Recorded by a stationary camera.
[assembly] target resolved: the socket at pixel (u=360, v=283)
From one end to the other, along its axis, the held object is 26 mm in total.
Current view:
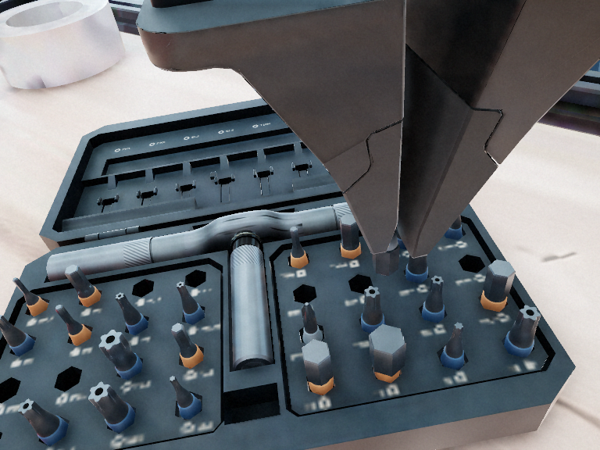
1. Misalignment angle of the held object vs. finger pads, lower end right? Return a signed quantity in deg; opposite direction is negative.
-1
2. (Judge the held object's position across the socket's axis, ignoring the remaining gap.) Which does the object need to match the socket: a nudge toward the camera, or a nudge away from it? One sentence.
It needs a nudge away from the camera.
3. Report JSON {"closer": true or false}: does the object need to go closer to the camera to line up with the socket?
{"closer": false}
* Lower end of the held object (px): (385, 267)
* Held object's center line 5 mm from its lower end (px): (385, 255)
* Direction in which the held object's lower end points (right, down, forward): [0.10, 0.74, 0.67]
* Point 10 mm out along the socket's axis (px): (359, 262)
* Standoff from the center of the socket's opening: 16.0 mm
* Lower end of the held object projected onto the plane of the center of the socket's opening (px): (384, 303)
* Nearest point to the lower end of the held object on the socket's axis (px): (359, 248)
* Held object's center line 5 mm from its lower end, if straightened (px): (385, 255)
